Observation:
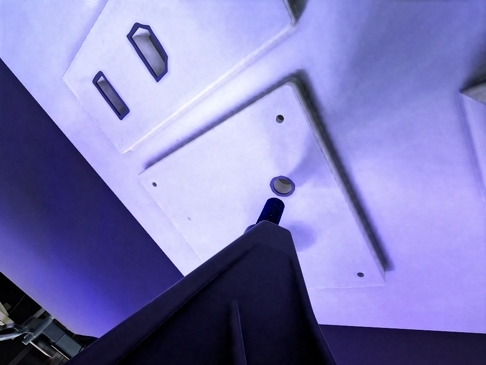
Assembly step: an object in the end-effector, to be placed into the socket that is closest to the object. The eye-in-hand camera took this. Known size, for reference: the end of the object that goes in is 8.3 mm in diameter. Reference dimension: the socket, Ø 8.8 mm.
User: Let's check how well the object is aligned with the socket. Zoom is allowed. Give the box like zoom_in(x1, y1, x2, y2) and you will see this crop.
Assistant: zoom_in(230, 160, 330, 260)
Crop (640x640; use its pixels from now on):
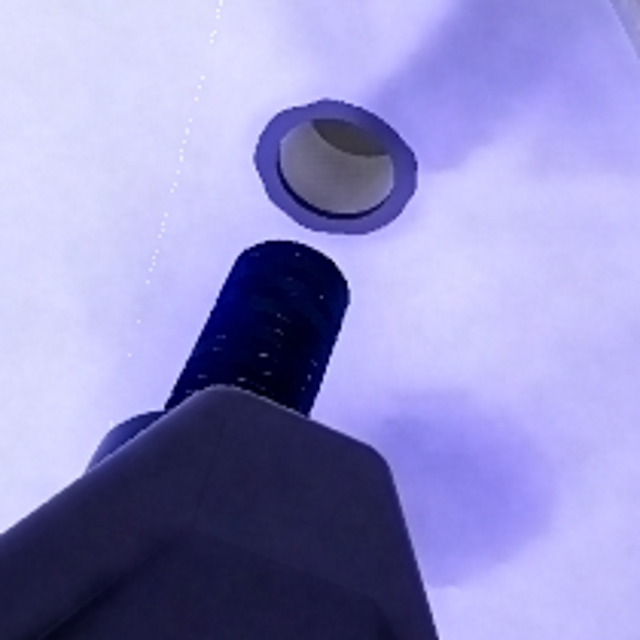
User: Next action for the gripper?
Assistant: Move the object 2 mm toward the camera. Then push it straight in.
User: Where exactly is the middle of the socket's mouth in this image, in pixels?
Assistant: x=334, y=170
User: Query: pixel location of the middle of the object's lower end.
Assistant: x=290, y=285
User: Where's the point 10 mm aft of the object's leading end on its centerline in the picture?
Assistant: x=249, y=380
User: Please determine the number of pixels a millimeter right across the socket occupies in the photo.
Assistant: 13.8
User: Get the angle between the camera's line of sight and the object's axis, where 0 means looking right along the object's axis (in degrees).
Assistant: 40°
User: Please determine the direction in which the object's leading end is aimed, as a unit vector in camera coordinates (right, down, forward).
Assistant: [0.37, -0.52, 0.77]
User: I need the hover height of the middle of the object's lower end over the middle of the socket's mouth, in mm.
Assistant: 12 mm
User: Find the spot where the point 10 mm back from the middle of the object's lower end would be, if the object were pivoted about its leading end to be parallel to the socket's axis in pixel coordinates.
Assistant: x=249, y=378
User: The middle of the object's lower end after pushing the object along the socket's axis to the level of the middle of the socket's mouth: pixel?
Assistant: x=332, y=189
